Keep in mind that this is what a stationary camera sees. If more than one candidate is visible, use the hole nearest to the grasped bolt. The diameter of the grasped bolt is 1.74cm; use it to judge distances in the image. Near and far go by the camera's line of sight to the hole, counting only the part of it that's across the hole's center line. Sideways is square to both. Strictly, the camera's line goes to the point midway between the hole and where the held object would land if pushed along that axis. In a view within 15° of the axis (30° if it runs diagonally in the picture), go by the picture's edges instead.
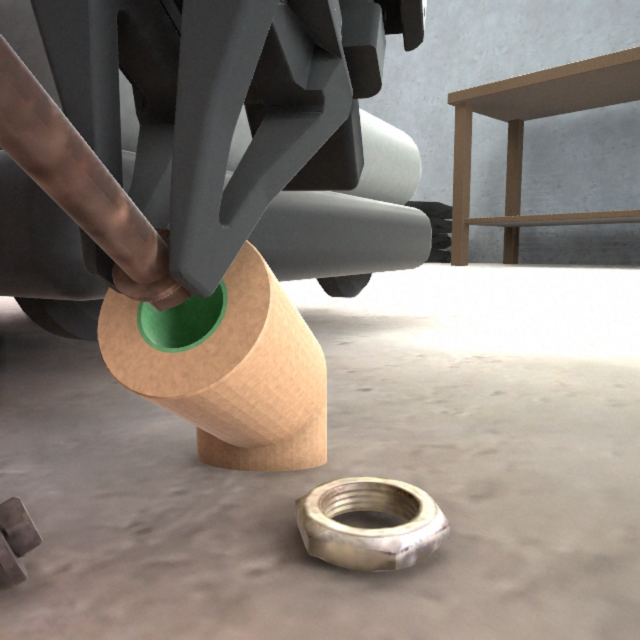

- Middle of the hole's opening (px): (181, 306)
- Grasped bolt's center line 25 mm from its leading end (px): (114, 222)
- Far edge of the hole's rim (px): (156, 282)
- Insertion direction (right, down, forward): [0.24, 0.40, 0.88]
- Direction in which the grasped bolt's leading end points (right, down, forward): [0.17, 0.41, 0.90]
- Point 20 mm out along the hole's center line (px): (140, 268)
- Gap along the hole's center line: 14 mm
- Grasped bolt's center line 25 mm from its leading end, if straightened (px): (106, 223)
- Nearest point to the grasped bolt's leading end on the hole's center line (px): (153, 281)
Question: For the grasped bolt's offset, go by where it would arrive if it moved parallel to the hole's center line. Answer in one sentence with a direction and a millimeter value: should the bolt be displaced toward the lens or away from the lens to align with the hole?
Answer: It should be displaced 4 mm away from the lens.
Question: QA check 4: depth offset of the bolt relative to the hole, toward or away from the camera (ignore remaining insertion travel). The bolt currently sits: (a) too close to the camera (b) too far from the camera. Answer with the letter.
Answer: a
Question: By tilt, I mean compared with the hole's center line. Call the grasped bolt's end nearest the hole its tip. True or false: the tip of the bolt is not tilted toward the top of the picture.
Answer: True
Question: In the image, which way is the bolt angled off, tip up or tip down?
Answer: Tip down
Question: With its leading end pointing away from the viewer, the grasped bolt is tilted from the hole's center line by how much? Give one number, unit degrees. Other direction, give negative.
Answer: +3
